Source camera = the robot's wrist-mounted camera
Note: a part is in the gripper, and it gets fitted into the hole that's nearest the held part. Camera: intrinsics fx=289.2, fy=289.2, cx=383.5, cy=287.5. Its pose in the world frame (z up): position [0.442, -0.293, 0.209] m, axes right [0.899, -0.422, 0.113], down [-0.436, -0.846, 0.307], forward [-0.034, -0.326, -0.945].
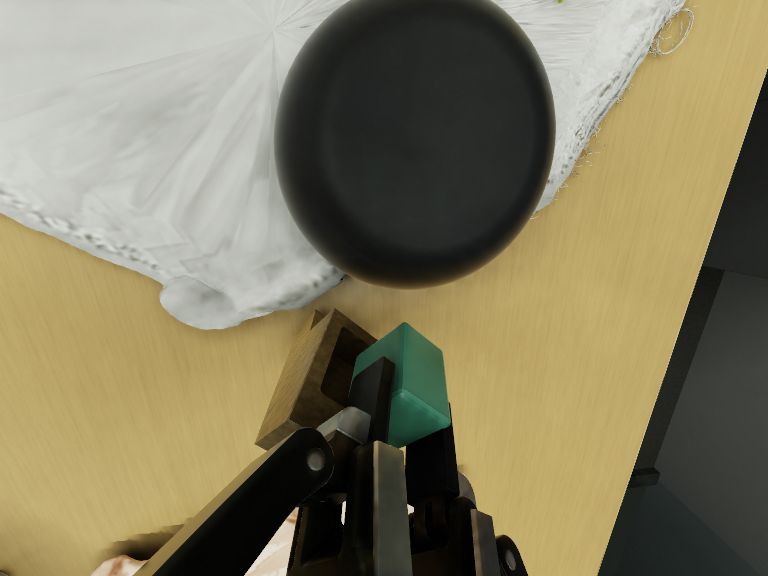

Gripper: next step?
Turn the part 2 degrees clockwise, as seen from its tail end. Shift the part 16.3 mm up in the image and 4.7 mm farther from the camera. Then push it straight in.
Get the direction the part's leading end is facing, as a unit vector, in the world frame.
[-0.88, -0.35, -0.34]
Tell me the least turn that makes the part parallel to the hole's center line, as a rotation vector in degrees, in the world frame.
[0, 0, 1]
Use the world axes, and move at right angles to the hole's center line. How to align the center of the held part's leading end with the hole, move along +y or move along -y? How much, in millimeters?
+y, 11.7 mm
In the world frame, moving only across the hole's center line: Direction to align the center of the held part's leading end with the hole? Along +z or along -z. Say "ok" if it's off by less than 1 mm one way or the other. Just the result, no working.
-z
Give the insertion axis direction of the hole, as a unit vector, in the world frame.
[-0.87, -0.36, -0.33]
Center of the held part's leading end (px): [370, 401]
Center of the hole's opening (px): [357, 371]
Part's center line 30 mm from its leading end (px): [414, 375]
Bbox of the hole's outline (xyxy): [318, 325, 384, 426]
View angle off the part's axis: 48 degrees
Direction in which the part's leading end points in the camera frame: [-0.68, 0.57, 0.46]
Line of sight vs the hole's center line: 49 degrees
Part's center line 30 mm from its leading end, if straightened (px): [413, 374]
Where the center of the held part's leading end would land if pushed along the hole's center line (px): [368, 402]
